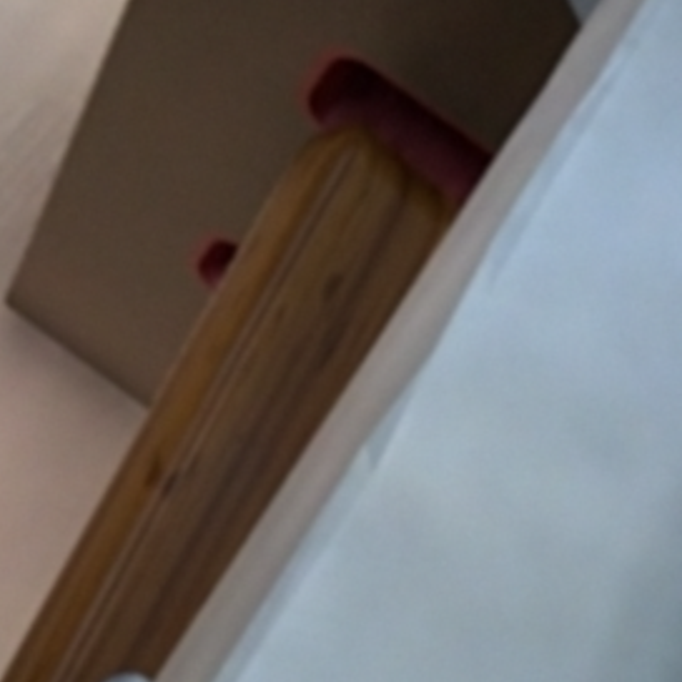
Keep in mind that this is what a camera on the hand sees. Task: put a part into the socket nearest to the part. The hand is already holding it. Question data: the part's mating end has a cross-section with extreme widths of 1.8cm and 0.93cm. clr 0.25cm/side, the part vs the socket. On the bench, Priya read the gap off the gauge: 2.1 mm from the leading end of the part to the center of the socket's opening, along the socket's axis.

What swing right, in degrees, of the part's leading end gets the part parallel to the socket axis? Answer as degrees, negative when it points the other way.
5.6
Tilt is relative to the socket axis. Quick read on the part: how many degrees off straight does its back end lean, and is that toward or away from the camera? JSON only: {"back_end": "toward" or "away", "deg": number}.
{"back_end": "away", "deg": 7.0}
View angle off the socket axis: 58.9 degrees
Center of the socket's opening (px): (417, 151)
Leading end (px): (404, 164)
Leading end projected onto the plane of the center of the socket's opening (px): (416, 148)
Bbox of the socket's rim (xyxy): [297, 43, 547, 251]
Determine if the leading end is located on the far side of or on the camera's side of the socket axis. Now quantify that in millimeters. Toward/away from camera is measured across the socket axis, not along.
Camera's side, 0.3 mm
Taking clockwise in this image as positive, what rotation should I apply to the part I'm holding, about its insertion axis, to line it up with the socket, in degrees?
-24.2°
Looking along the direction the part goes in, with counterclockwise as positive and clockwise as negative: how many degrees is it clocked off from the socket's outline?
-24.2°
